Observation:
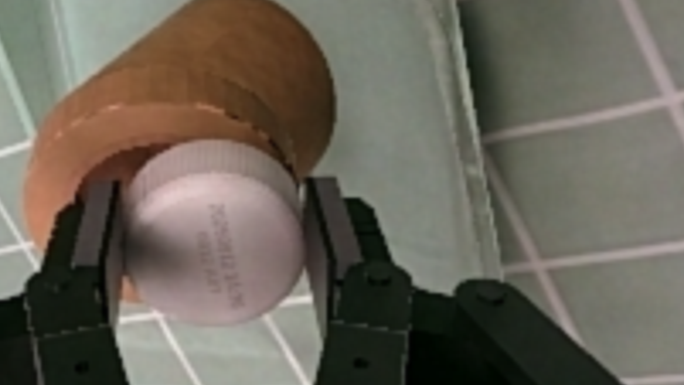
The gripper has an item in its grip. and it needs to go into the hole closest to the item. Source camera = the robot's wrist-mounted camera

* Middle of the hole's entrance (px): (161,212)
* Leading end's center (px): (212,215)
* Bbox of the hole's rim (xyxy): [73, 144, 249, 274]
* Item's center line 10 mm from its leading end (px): (213,241)
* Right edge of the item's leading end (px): (301,214)
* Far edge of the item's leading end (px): (211,285)
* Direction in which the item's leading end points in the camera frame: [0.00, -0.42, 0.91]
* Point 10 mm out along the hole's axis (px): (161,243)
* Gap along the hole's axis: 0.0062 m
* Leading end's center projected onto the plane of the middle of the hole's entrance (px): (211,196)
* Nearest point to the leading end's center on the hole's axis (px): (161,231)
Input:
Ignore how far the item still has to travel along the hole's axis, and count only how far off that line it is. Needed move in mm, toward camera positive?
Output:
-5.1 mm
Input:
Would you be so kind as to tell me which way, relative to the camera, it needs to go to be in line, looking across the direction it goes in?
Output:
Away from the camera
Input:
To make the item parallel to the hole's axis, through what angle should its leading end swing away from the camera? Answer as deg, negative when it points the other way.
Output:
-8
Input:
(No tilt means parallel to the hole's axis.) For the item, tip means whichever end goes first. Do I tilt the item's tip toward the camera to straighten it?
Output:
Yes.
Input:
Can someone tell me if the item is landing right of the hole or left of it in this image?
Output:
It's landing right of it.
